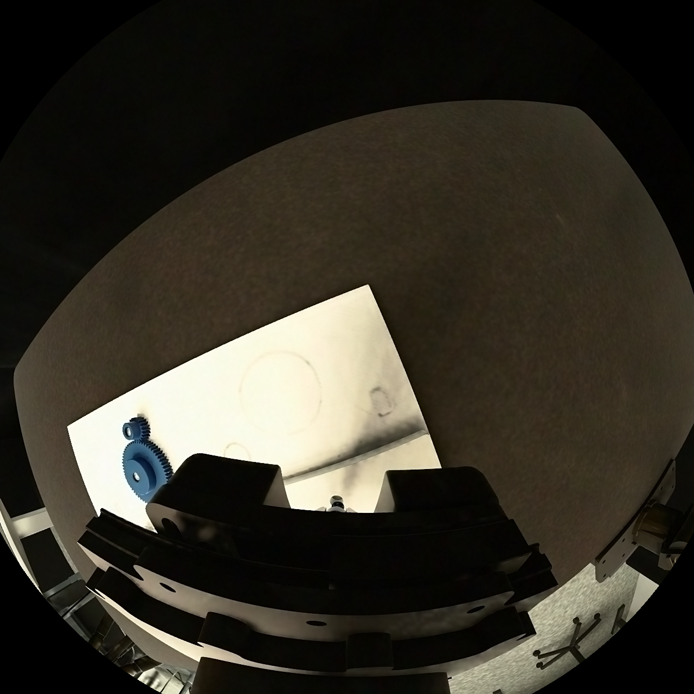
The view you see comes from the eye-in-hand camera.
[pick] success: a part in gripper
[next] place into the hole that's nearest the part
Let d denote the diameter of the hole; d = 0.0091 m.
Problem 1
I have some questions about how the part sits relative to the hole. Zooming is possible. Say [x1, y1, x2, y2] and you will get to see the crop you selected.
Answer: [300, 450, 400, 550]
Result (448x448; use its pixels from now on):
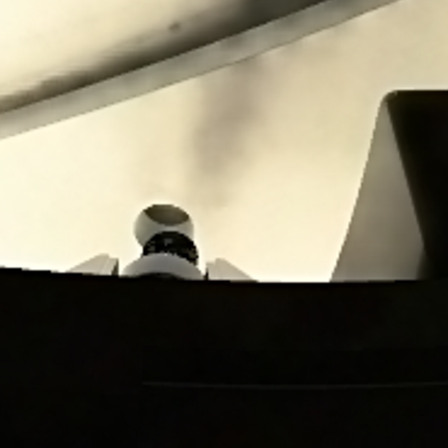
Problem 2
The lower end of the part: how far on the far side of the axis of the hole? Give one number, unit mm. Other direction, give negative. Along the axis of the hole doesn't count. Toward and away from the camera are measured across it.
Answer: -2.3
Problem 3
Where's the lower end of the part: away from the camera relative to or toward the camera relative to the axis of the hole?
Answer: Toward
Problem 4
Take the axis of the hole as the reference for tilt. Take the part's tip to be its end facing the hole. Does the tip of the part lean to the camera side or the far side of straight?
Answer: It leans to the far side, by 9°.
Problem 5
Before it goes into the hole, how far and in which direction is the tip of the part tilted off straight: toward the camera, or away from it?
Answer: 9° away from the camera
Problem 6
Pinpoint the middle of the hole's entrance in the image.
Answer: [164, 230]
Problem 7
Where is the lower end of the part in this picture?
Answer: [170, 255]
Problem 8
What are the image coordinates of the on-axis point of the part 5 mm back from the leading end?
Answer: [168, 266]
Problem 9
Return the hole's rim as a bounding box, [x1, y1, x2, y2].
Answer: [134, 204, 194, 255]
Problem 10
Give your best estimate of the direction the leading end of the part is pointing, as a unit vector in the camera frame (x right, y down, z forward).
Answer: [0.03, 0.26, 0.97]
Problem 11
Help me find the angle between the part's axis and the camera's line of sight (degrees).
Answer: 19°
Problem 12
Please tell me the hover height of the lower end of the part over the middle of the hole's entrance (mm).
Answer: 12.5 mm
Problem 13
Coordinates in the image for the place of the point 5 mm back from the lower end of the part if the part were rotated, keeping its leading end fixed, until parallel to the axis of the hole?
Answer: [167, 271]
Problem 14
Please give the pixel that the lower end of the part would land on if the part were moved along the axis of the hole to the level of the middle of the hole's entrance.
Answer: [175, 219]
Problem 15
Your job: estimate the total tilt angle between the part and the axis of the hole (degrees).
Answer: 9°
